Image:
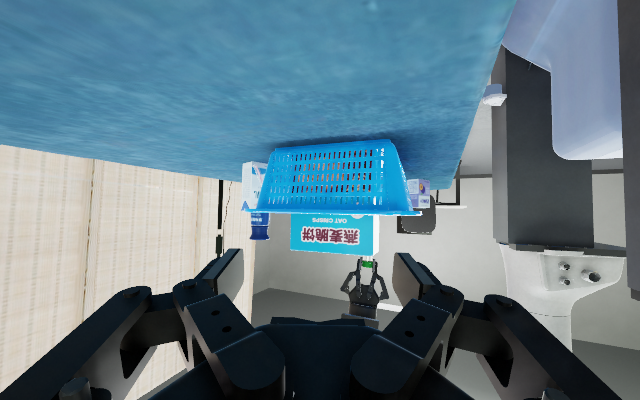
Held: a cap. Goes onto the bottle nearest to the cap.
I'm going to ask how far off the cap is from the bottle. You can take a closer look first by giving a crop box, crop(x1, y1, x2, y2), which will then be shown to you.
crop(330, 240, 430, 340)
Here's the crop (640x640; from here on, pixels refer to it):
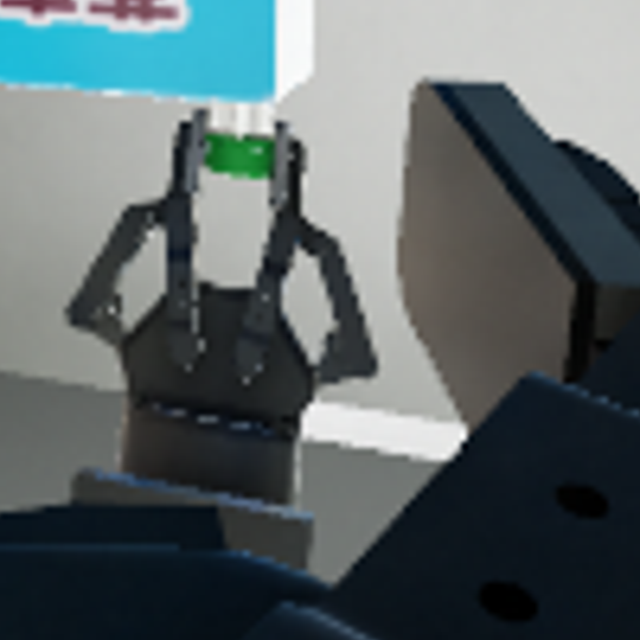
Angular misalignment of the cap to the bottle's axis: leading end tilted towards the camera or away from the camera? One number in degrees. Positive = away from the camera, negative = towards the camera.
4.7
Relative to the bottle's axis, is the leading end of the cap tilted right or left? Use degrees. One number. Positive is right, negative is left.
4.2
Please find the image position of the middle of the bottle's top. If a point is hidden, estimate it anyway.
[241, 131]
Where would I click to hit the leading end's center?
[241, 135]
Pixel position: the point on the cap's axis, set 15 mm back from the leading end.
[238, 169]
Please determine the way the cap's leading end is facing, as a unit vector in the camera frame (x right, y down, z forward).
[0.11, -0.99, 0.11]
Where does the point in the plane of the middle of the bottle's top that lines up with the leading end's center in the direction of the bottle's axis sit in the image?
[241, 130]
